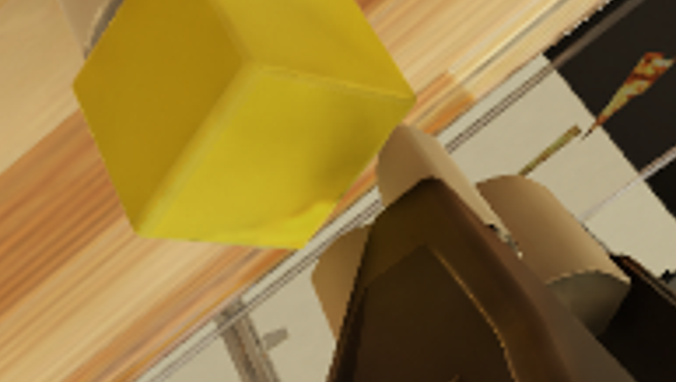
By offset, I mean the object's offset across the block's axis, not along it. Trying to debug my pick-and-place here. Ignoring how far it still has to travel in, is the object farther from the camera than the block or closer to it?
Farther
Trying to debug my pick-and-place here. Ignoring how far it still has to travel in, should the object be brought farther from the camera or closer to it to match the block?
Closer
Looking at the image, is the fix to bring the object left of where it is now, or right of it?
The fix is to bring it left.
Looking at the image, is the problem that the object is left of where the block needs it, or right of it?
It's right of it.
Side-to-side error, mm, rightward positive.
12.1 mm
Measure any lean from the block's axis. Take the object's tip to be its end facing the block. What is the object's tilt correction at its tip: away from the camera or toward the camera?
The tip needs 27° toward the camera.
